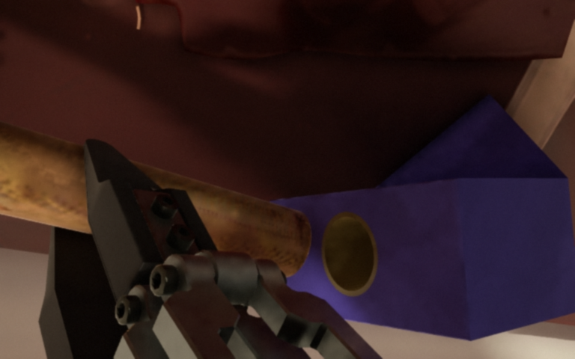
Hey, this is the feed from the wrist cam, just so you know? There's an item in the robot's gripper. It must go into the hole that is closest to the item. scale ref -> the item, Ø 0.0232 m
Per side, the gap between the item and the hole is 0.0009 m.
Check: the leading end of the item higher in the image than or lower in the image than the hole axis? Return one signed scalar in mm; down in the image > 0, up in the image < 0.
-5.1
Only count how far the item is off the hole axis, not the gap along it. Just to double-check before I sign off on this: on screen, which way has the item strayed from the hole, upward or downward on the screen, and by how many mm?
Upward, 5.1 mm
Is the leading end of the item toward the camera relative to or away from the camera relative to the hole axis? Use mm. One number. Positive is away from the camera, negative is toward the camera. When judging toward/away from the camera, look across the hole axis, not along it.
13.8
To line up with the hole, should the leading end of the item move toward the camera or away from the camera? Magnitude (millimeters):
Toward, 13.8 mm
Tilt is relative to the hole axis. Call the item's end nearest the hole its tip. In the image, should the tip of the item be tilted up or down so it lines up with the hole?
up
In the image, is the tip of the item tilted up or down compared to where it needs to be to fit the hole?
down
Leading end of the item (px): (292, 244)
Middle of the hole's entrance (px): (347, 253)
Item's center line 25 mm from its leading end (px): (230, 227)
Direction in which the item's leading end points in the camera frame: [0.81, 0.27, 0.51]
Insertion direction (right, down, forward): [0.82, 0.00, 0.58]
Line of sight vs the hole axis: 49°
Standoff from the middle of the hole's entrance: 12.7 mm
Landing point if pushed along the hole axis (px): (321, 241)
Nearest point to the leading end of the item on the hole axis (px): (318, 256)
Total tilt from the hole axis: 16°
